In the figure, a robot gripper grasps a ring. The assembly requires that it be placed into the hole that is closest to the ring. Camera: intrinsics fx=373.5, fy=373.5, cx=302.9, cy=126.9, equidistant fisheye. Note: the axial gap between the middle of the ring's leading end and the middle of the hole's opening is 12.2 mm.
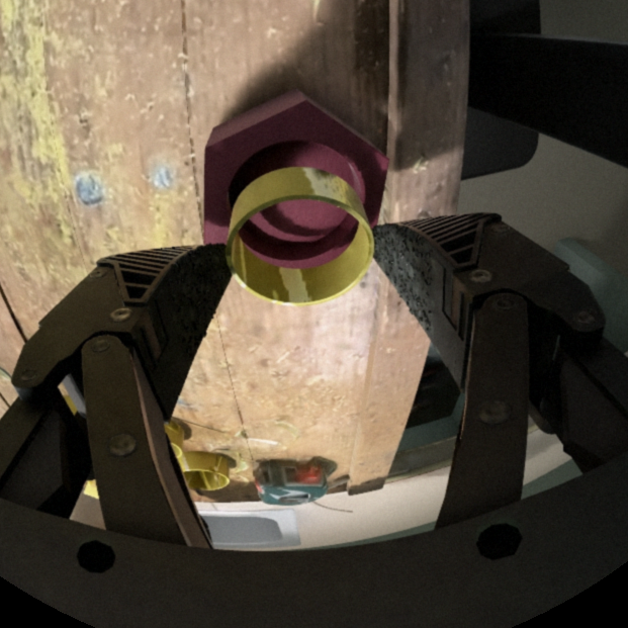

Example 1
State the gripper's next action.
Tilt the ring's back end 6 degrees right and 7 degrees closer to the camera, pivoting on its leading end. Move the ring 2.2 mm closer to the camera. Then push it straight in.
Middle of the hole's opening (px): (295, 204)
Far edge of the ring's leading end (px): (311, 269)
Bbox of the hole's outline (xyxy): [226, 140, 361, 260]
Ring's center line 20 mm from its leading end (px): (301, 257)
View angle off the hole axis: 26 degrees
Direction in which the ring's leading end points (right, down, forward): [-0.06, -0.37, 0.93]
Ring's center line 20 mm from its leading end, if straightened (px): (305, 250)
